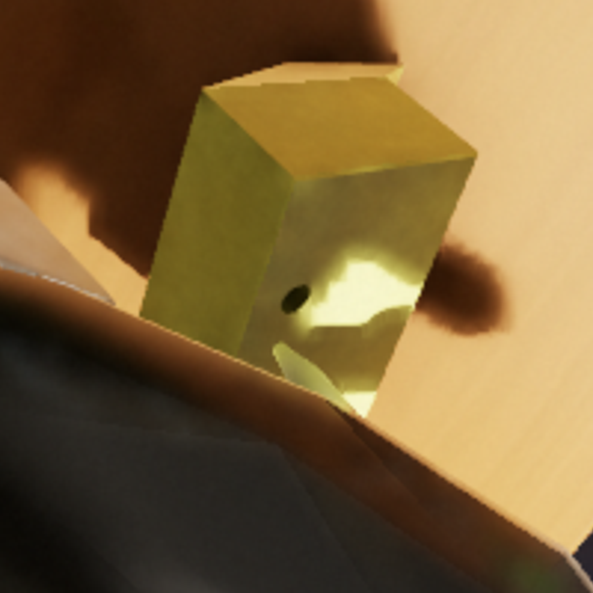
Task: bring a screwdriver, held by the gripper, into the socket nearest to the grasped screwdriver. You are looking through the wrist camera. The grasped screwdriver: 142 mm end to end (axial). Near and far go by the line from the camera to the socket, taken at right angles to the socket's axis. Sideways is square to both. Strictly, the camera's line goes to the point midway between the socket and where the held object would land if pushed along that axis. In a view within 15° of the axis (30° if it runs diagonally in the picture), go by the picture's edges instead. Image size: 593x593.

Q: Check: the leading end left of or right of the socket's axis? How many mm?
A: Left, 6.9 mm
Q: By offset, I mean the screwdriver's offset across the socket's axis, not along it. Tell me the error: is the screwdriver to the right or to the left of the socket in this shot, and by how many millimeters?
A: To the left, 6.9 millimeters
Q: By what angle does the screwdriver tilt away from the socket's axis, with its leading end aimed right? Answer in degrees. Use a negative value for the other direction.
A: 1
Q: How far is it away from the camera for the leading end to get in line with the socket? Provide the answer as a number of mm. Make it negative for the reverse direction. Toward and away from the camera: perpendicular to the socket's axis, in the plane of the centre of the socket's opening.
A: -2.3
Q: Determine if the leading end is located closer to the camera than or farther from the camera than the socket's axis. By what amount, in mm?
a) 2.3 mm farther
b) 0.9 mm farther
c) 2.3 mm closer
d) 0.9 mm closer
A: a
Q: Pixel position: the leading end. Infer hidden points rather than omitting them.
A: (277, 347)
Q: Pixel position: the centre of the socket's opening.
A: (295, 299)
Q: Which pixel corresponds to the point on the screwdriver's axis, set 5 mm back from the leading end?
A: (296, 368)
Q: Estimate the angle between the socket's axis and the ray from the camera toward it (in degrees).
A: 57°
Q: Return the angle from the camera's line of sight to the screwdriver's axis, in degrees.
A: 58°
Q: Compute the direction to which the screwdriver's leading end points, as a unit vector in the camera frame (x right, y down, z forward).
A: [-0.58, -0.54, 0.61]
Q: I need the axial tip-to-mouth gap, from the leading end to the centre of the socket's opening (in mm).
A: 2.7 mm
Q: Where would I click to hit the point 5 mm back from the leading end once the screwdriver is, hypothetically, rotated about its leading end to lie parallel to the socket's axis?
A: (296, 368)
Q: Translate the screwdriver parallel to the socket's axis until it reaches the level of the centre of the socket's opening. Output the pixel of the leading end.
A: (267, 336)
